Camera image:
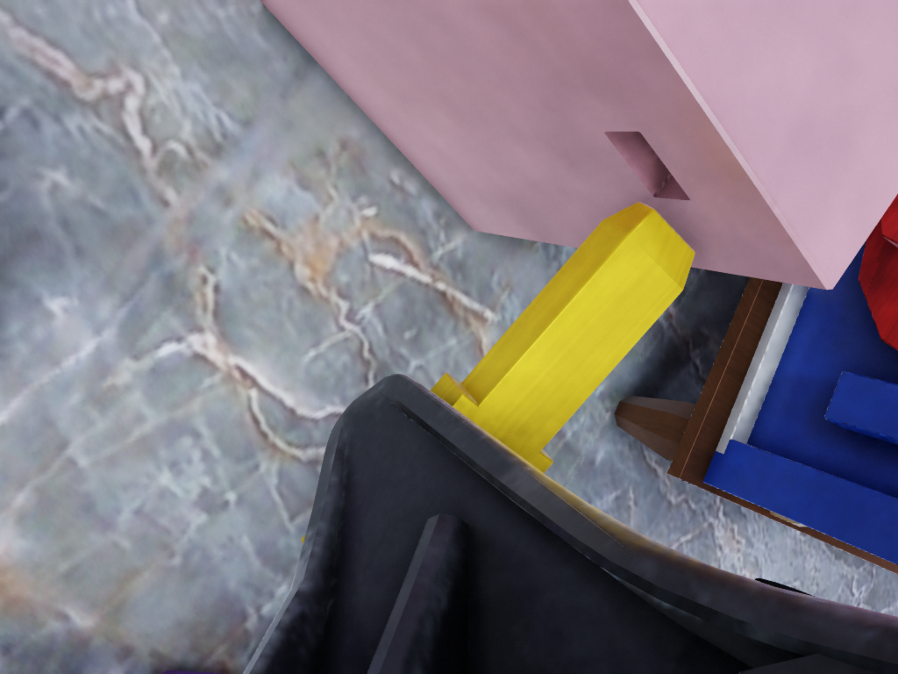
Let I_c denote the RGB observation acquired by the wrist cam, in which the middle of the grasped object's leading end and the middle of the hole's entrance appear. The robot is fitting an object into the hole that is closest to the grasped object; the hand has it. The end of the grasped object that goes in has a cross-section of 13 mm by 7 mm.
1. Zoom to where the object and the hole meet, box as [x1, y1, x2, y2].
[440, 80, 860, 500]
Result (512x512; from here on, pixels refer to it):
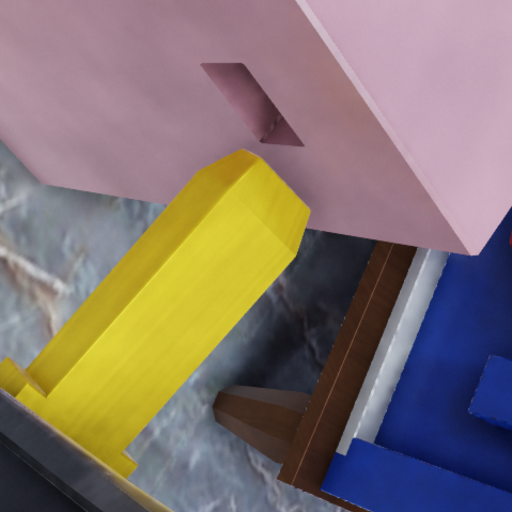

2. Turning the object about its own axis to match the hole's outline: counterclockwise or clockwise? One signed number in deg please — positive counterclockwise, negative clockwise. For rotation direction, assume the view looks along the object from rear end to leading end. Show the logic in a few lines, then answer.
Across its leading end, its midline runs from (249, 149) to (305, 207)
Matched to the hole, that would run from (249, 149) to (305, 207)
So it's rolled about 0°
Answer: 0

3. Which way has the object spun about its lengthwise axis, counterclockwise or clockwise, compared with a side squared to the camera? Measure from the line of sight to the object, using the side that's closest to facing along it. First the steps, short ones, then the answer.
Across its leading end, its midline runs from (249, 149) to (305, 207)
Square to the camera, that would run from (239, 147) to (315, 211)
So it's rolled about 36° clockwise
Answer: clockwise

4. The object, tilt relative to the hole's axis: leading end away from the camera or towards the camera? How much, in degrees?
15° towards

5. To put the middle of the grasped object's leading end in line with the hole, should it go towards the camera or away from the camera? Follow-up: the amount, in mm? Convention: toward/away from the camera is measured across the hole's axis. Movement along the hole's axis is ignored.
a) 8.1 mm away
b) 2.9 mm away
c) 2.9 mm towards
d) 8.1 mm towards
b

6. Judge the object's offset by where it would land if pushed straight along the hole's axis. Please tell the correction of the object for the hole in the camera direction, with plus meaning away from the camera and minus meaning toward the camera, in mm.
+2.9 mm

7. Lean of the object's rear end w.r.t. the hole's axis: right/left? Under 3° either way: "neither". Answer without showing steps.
left

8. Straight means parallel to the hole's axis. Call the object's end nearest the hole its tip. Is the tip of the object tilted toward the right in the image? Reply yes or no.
yes
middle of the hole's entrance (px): (252, 104)
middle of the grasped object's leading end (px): (277, 179)
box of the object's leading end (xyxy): [237, 143, 317, 214]
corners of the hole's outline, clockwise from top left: (198, 62), (243, 62), (305, 147), (260, 143)
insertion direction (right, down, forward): [0.60, -0.78, 0.19]
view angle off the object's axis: 81°
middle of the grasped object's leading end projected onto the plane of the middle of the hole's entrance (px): (311, 132)
